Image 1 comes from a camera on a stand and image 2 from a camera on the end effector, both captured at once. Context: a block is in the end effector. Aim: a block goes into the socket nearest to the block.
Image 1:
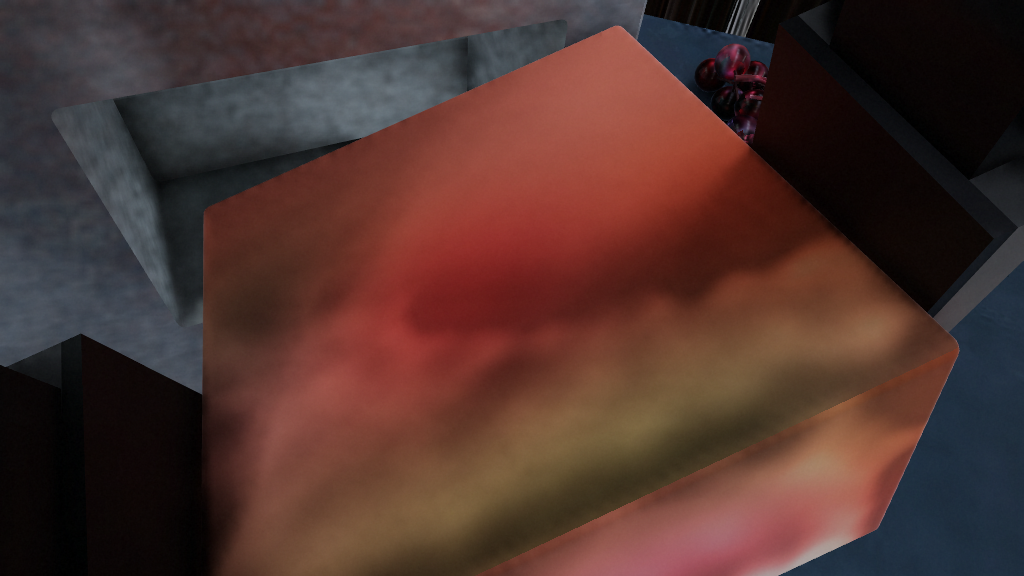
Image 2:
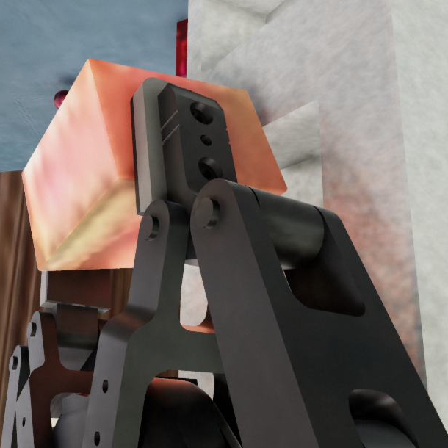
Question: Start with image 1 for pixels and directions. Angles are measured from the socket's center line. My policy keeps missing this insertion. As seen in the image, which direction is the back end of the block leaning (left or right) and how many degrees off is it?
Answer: Left, 4 degrees
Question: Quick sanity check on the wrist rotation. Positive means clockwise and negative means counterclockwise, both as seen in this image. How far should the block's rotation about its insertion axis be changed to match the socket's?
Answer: 17°
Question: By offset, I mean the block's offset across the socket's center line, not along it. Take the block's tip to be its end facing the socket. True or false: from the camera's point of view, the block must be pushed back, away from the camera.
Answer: False
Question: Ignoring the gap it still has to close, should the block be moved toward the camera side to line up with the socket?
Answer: Yes
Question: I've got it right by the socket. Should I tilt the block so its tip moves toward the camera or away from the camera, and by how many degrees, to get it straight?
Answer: Tip toward the camera, 11°
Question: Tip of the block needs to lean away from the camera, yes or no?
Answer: No
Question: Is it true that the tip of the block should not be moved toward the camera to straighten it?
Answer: No
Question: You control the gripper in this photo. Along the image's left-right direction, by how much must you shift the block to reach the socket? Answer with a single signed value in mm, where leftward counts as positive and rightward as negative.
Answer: +11 mm
